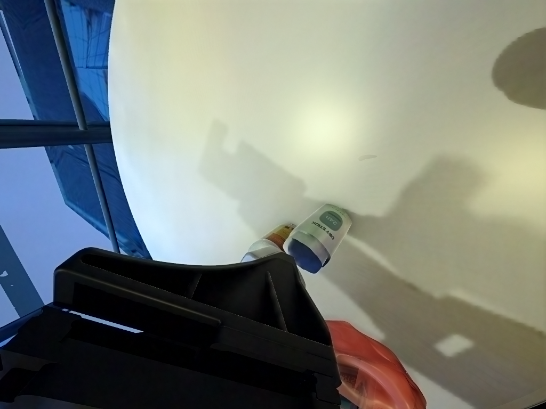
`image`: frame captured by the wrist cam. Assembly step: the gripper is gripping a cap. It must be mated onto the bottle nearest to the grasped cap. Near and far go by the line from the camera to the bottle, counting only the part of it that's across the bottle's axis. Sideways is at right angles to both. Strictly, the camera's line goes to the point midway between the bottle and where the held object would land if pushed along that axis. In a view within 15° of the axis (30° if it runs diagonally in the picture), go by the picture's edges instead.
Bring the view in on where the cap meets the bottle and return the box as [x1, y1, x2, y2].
[230, 200, 340, 310]
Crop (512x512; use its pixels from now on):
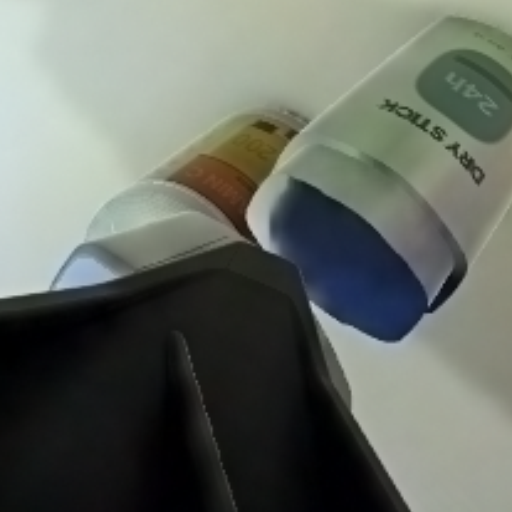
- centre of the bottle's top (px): x=332, y=257
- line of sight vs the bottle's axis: 40°
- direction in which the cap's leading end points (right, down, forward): [0.63, -0.02, 0.78]
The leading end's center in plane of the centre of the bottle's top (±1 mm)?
no
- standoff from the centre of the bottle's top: 3.2 cm
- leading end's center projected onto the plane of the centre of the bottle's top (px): x=322, y=244
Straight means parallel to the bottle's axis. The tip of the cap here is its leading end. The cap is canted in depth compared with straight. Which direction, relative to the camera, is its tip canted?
Away from the camera
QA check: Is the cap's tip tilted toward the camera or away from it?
The tip is tilted 8° away from the camera.
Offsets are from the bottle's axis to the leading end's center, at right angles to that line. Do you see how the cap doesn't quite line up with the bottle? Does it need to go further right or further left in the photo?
It needs to go further right.
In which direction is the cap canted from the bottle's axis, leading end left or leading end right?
right
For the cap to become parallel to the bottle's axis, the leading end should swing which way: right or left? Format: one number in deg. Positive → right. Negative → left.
-13
